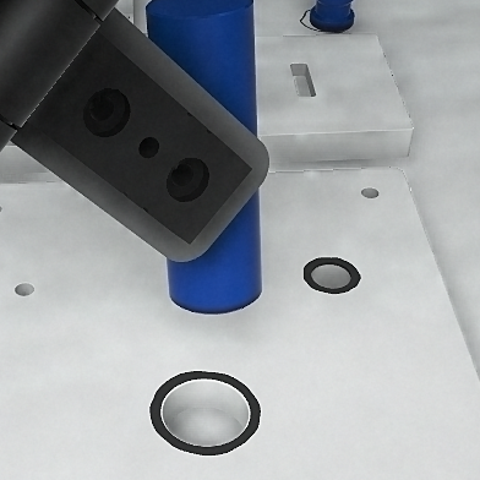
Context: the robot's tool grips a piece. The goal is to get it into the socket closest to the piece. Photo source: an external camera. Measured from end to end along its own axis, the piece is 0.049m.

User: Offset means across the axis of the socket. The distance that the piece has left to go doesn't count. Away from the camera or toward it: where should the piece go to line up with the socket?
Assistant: Away from it
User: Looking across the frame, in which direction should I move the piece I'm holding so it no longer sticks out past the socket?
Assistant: To the left.
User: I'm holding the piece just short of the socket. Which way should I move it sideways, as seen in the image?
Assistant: Left.
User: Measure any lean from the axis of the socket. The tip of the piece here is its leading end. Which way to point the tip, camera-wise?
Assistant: Away from the camera.
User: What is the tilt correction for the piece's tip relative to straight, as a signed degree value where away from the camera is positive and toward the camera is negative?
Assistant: +12.9°
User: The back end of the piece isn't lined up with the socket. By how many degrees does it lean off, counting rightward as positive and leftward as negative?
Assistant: -4.9°
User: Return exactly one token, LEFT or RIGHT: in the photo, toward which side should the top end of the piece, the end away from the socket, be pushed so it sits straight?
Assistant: RIGHT
